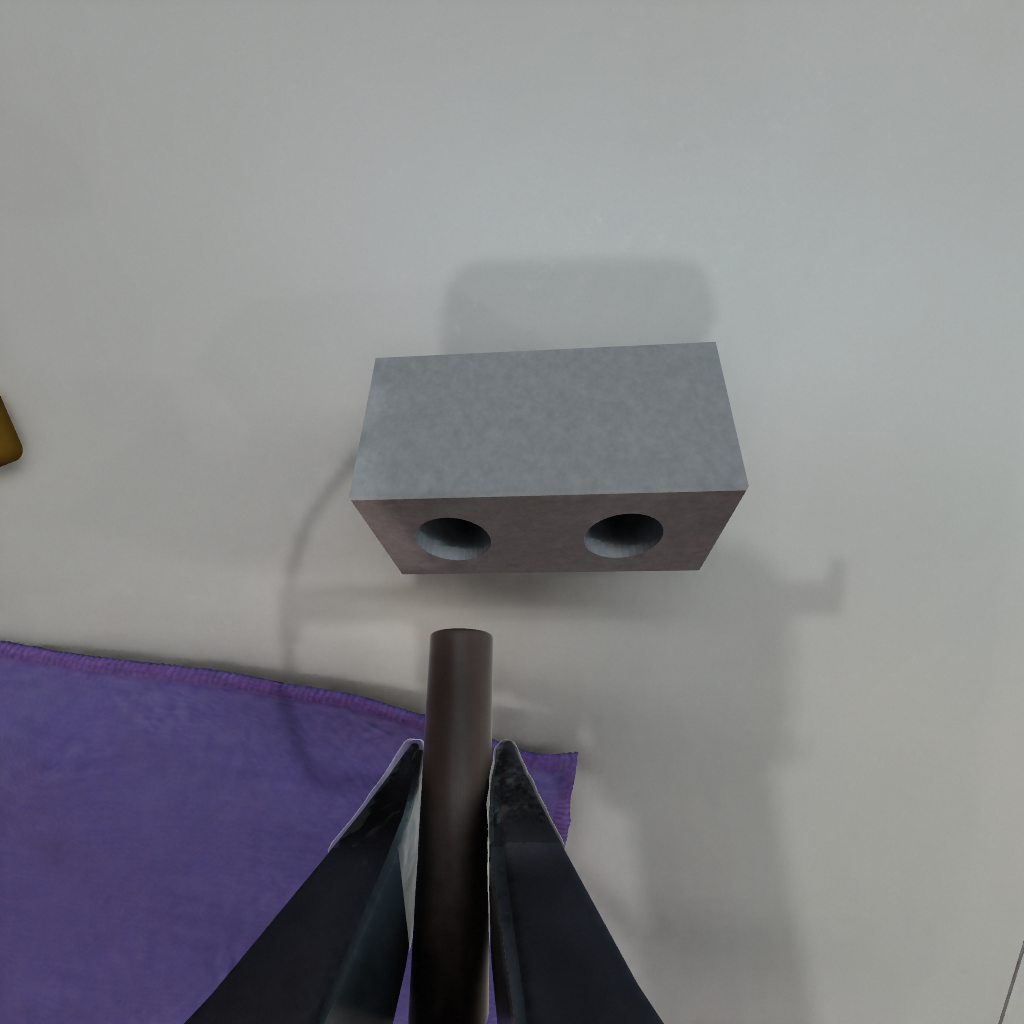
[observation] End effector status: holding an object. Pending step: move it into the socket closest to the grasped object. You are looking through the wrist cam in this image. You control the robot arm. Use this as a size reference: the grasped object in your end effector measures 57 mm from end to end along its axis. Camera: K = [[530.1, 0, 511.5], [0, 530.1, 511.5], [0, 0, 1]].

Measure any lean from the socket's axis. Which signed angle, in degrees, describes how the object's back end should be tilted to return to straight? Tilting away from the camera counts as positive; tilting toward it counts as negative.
-7°
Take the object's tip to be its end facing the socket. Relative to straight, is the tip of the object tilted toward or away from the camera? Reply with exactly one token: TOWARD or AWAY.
TOWARD
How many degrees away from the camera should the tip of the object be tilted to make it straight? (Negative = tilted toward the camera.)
7°
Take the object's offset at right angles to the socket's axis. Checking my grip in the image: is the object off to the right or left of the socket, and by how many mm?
Right, 3.0 mm
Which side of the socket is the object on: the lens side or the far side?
the far side
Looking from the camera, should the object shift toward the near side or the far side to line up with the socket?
Near side
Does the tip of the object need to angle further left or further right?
Further right
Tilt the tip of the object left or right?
Right
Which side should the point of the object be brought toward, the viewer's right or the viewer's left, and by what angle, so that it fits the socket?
The viewer's right, 2°
